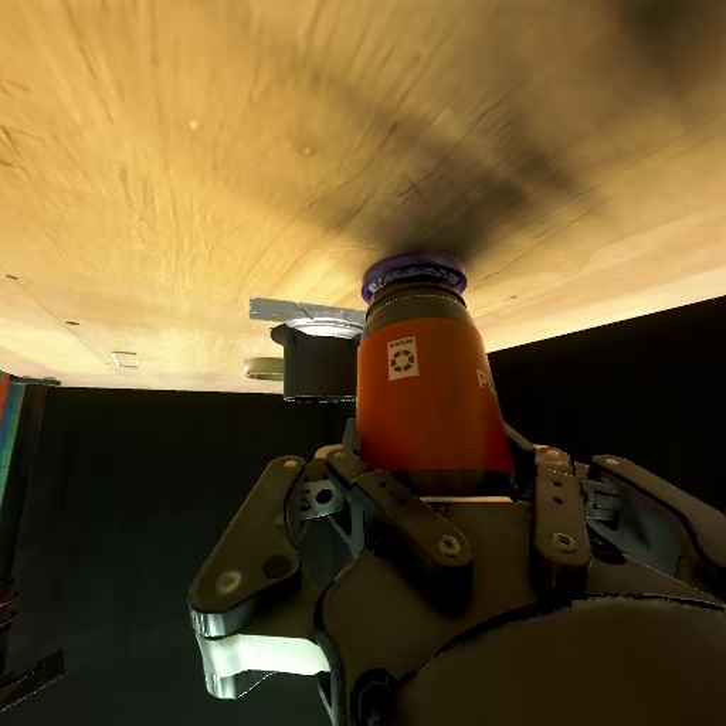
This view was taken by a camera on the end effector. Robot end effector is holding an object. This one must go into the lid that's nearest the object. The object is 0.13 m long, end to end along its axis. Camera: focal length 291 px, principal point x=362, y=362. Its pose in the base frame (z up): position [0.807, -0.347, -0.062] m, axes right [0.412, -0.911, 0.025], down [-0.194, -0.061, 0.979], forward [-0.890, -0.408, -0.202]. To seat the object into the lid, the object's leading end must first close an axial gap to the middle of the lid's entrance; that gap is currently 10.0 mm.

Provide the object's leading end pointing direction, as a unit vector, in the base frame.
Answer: [-0.26, -0.14, -0.96]
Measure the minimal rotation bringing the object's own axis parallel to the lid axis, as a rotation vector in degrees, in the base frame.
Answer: [8, -15, 0]
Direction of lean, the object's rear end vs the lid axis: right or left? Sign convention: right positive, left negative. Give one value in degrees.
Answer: 2
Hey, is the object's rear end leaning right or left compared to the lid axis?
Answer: Right
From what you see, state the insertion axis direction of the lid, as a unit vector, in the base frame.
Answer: [0.00, 0.00, -1.00]
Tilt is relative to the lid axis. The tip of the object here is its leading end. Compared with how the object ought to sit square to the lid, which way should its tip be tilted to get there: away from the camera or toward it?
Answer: Toward it
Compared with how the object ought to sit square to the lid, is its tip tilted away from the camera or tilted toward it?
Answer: Away from the camera
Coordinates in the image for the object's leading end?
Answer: x=413, y=307
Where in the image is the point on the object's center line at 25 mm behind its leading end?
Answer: x=416, y=339
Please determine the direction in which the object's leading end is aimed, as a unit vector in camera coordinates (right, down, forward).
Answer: [0.00, -0.88, 0.48]
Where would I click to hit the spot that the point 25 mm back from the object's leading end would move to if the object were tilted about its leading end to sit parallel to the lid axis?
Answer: x=415, y=344
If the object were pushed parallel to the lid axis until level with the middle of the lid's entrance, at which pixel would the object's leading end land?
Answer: x=412, y=292
